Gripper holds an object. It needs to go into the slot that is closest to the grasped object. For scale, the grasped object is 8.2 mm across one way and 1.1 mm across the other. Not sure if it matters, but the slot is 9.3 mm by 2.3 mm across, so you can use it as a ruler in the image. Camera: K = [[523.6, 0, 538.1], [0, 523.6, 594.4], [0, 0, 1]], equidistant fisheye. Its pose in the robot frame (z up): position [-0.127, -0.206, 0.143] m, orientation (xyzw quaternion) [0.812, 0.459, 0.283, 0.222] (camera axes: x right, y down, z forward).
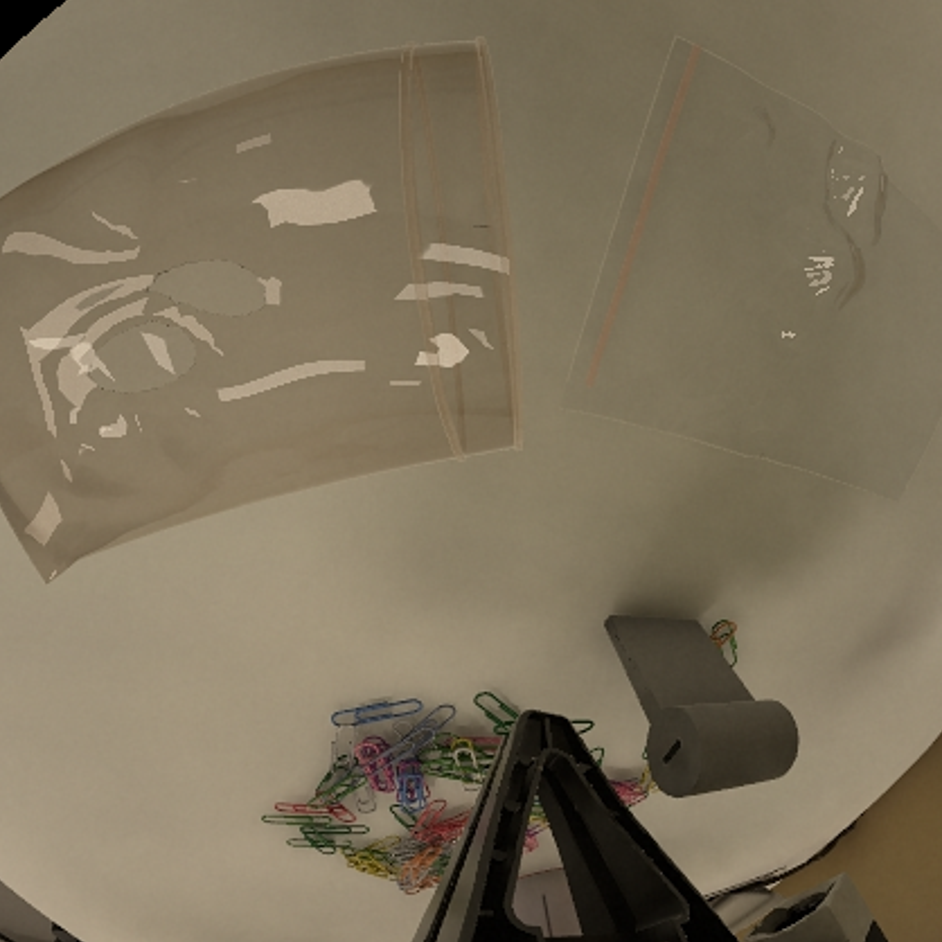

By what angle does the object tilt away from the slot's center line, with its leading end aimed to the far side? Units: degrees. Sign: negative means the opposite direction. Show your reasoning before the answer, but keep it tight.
If it were straight, the object would be seen about 62° from end-on
It's seen about 54° from end-on
Its back end leans 62 - 54 = 8° to the near side, so its leading end points to the far side
Answer: 8
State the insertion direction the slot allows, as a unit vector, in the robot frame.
[0.68, 0.73, 0.00]
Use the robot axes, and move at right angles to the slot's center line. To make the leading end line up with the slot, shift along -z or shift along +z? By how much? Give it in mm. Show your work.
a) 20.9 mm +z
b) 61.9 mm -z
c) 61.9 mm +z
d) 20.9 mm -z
Move toward the bottom of the picture ≈ 8.4 mm, along [0.42, -0.40, 0.81]
Move to the far side ≈ -24.3 mm, along [0.60, -0.56, -0.58]
z: 8.4 × 0.81 + -24.3 × -0.58 = 20.9 mm
Answer: a
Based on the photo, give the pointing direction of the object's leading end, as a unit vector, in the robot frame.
[0.76, 0.64, -0.08]
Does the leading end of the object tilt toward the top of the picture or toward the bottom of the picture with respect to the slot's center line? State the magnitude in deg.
0°
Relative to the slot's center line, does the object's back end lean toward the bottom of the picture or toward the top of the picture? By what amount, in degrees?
0°
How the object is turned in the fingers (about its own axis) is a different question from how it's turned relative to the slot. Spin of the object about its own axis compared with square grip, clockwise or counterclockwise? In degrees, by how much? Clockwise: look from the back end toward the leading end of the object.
Unclear from this view: probably between 24° clockwise and 4° counterclockwise. A closer look or another angle would help.
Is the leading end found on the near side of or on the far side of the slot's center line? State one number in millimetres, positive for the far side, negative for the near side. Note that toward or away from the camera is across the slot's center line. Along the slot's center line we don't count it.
24.3
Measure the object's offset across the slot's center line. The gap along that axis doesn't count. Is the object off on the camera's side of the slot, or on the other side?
the other side
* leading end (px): (592,727)
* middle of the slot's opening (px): (672,752)
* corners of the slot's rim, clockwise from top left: (678,737), (682,744), (665,766), (662,759)
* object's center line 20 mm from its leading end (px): (531,728)
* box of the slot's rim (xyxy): [662, 737, 682, 766]
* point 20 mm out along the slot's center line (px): (604,758)
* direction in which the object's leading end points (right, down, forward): [0.86, 0.11, 0.50]
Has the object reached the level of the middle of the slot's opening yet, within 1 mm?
no
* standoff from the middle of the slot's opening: 9.8 mm
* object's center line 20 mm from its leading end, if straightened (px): (526,729)
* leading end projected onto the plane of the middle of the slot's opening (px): (621,725)
